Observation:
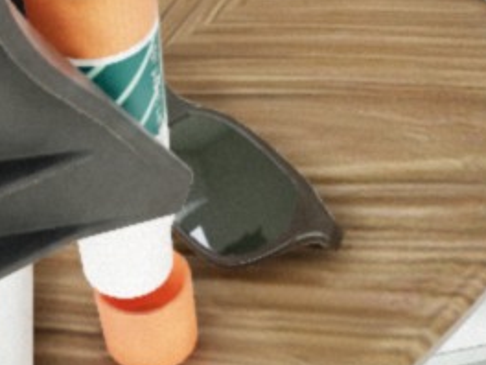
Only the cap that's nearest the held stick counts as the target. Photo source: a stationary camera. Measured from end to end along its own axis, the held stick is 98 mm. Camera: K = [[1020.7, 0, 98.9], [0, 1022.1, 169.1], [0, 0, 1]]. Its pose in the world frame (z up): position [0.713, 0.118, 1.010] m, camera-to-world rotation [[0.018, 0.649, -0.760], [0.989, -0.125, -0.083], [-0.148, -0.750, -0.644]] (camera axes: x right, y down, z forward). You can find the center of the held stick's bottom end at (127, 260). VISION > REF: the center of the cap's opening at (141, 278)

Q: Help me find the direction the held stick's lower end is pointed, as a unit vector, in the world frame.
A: [-0.12, -0.04, -0.99]
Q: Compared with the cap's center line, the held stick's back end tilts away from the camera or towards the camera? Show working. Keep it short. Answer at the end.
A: If it were straight, the held stick would be seen about 45° from end-on
It's seen about 38° from end-on
Its back end leans 45 - 38 = 7° towards the camera, so its lower end points away from the camera
Answer: Towards
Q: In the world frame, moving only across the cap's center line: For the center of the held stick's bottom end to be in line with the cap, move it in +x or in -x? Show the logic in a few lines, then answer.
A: Move right ≈ 2.7 mm, along [-0.09, 1.00, 0.00]
Move away from the camera ≈ 3.1 mm, along [-1.00, -0.09, 0.00]
x: 2.7 × -0.09 + 3.1 × -1.0 = -3.3 mm
Answer: -x
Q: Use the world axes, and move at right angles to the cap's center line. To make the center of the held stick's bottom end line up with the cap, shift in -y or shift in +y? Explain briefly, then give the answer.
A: Move right ≈ 2.7 mm, along [-0.09, 1.00, 0.00]
Move away from the camera ≈ 3.1 mm, along [-1.00, -0.09, 0.00]
y: 2.7 × 1.0 + 3.1 × -0.09 = 2.4 mm
Answer: +y
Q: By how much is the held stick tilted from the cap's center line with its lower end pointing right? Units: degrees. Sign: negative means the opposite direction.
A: -2
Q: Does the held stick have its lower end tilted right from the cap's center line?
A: No
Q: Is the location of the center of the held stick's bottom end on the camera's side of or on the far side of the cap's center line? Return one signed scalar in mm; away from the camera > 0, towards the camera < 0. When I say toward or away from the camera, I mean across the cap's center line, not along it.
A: -3.1
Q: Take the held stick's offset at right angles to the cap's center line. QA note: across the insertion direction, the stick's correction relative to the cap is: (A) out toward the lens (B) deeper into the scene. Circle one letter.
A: B
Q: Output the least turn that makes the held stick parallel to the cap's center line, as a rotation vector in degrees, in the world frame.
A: [2, -7, 0]
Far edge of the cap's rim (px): (135, 246)
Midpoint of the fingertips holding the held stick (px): (161, 146)
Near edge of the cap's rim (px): (147, 311)
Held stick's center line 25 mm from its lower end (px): (118, 198)
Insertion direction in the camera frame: [0.15, 0.75, 0.64]
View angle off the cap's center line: 43 deg
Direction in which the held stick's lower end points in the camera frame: [0.11, 0.67, 0.73]
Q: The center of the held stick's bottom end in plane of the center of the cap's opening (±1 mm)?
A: No
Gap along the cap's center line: 10.7 mm
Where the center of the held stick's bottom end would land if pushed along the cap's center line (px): (133, 288)
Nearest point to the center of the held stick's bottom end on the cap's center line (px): (136, 250)
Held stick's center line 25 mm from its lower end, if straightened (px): (114, 190)
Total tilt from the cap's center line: 7 deg
